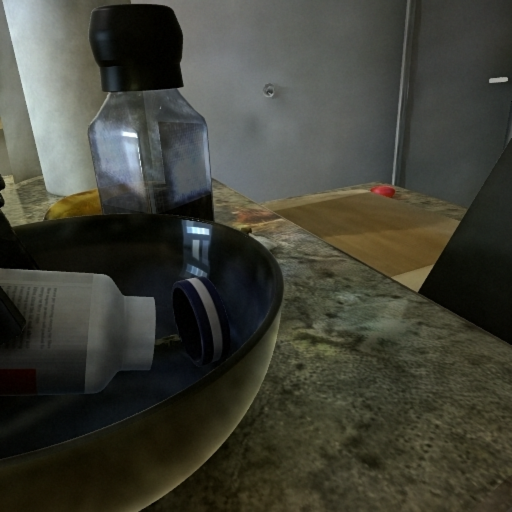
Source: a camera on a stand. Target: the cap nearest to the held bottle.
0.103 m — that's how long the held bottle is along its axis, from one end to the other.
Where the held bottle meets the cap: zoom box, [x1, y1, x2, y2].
[0, 210, 280, 490]
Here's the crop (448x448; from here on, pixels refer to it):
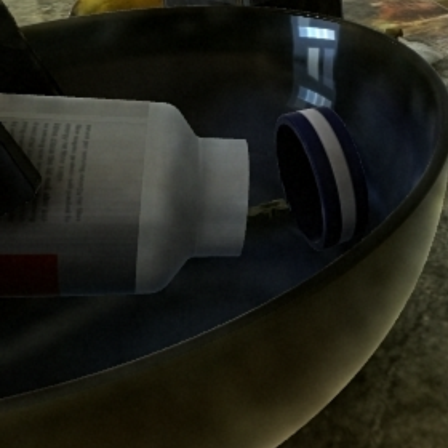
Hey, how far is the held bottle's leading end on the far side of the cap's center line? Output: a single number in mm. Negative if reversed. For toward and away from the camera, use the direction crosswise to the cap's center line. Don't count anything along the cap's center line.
+1.5
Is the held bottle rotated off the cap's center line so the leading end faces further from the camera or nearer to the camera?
nearer
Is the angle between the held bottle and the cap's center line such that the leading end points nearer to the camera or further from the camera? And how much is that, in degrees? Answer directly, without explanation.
4° nearer
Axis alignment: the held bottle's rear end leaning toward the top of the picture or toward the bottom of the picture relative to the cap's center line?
up
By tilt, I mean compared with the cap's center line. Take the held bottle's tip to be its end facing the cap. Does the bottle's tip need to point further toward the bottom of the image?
No
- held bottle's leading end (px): (241, 197)
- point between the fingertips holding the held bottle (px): (28, 177)
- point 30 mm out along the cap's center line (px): (191, 216)
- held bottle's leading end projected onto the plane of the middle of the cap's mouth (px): (295, 180)
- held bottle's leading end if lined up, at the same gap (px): (243, 200)
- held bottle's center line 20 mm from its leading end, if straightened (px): (167, 219)
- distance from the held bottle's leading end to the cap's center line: 1.9 mm
